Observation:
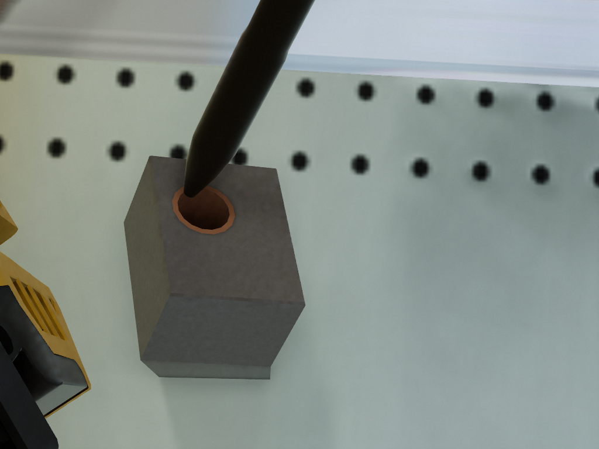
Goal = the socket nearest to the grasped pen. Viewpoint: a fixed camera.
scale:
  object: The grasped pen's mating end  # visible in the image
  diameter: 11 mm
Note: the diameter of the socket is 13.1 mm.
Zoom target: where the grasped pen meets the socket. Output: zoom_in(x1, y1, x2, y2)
zoom_in(50, 90, 280, 320)
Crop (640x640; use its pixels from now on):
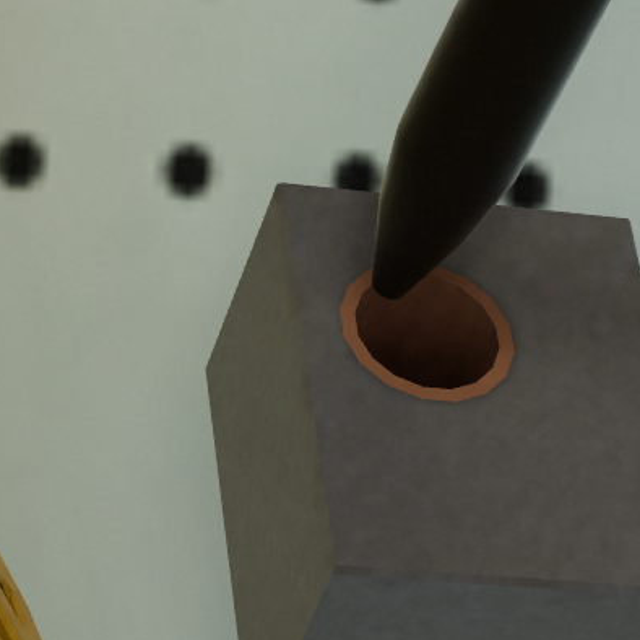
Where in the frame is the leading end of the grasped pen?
(388, 286)
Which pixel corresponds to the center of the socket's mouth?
(427, 330)
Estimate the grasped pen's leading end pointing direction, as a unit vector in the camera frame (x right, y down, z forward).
[-0.38, 0.65, 0.66]
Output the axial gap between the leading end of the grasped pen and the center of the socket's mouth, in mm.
1.2 mm
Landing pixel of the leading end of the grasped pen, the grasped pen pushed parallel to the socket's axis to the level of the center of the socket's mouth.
(384, 294)
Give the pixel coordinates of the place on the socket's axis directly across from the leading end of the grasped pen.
(431, 321)
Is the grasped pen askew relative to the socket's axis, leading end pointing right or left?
left
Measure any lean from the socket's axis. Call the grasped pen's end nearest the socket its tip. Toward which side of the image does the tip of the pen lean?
Left
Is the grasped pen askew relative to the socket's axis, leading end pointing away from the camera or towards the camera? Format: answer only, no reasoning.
towards
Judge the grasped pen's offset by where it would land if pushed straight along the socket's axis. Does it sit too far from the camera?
Yes.
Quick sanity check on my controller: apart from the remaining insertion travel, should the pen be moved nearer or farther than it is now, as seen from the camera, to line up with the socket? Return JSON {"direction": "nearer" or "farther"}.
{"direction": "nearer"}
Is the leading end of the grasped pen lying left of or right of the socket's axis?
left
